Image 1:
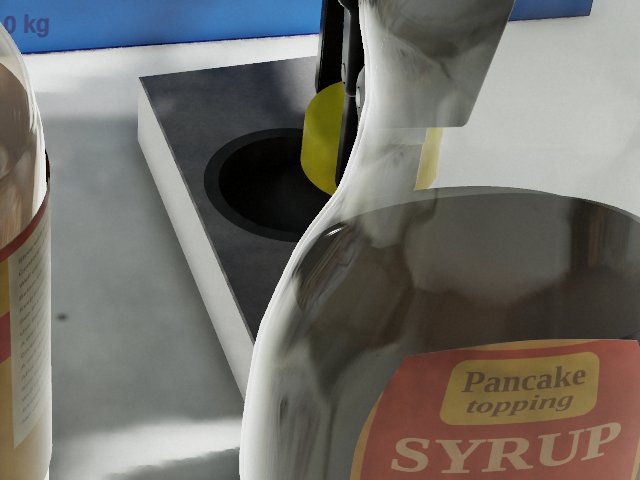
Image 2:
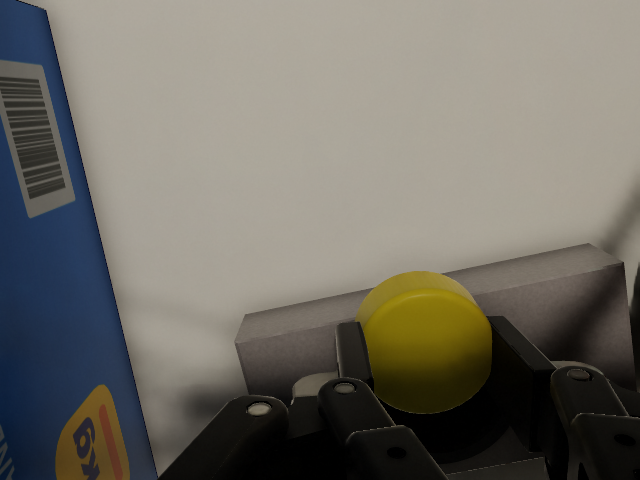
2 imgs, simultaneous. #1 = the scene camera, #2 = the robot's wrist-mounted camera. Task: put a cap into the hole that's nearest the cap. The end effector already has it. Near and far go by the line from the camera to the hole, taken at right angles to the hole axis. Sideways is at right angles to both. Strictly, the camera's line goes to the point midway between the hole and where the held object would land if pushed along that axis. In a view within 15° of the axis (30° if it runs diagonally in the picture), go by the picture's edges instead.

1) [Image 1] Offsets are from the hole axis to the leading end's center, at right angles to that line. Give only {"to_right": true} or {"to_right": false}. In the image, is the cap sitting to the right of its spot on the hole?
{"to_right": true}

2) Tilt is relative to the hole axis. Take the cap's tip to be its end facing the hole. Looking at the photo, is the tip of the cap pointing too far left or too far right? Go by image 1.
It's pointing too far right.

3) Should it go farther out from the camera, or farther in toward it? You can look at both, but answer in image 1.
Farther in toward the camera, 12.1 mm.

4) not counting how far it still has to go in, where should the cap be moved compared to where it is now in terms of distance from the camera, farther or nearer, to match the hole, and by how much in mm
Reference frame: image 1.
nearer, 12.1 mm

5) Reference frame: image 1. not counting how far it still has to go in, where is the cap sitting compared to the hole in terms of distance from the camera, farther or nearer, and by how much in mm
farther, 12.1 mm
